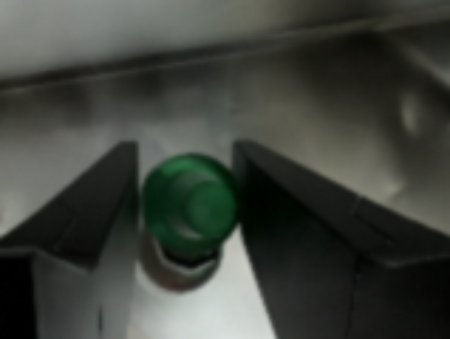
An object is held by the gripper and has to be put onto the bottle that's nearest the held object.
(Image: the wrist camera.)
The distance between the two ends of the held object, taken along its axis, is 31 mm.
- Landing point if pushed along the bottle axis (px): (182, 206)
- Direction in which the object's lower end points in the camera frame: [-0.01, 0.22, 0.97]
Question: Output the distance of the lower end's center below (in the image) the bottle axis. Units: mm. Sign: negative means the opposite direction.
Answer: -5.9
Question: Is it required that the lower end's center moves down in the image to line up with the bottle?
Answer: Yes
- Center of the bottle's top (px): (189, 232)
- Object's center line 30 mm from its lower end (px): (200, 206)
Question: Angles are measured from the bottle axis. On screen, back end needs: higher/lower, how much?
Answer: Higher, 15.0°
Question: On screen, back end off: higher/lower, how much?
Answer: Lower, 15.0°
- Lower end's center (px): (184, 200)
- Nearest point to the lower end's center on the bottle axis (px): (191, 227)
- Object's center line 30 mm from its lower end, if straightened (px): (199, 158)
